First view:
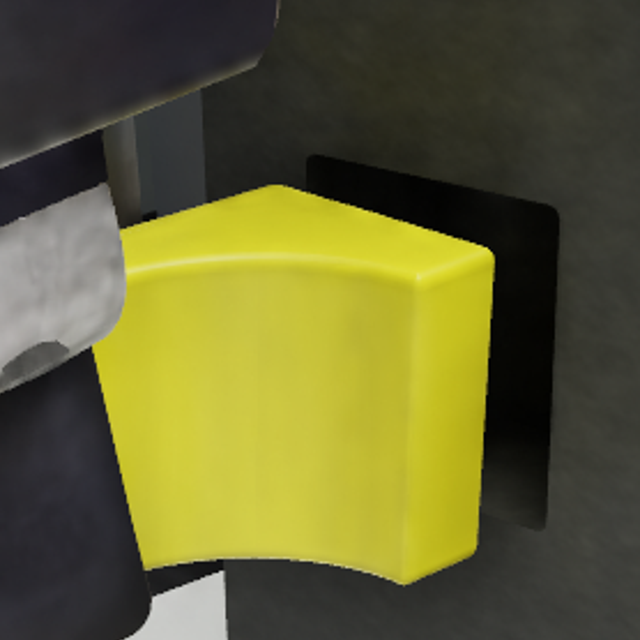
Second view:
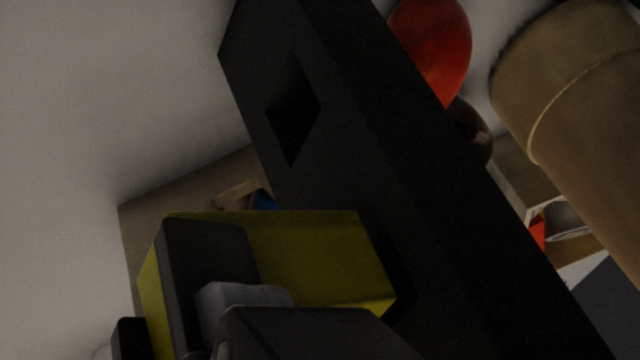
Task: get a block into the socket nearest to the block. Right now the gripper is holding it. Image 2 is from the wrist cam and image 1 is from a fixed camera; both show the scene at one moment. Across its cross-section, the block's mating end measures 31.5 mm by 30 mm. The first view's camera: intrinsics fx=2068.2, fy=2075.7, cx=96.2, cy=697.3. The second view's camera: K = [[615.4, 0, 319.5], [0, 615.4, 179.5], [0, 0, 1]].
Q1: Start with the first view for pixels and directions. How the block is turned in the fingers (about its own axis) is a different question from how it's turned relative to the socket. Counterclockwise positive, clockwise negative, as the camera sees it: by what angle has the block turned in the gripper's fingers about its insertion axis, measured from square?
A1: -8°
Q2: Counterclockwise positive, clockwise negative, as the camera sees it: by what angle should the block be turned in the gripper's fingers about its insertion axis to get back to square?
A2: 8°
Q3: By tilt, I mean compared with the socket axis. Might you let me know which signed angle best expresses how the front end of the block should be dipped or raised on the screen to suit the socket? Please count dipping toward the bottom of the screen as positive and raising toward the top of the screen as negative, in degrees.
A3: -3°
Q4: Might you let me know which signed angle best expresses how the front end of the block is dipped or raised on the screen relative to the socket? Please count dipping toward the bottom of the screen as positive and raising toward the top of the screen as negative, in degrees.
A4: +3°
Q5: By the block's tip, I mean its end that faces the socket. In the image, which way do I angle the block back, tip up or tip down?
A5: Tip up
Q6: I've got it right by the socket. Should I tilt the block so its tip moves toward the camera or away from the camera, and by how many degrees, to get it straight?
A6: Tip away from the camera, 2°
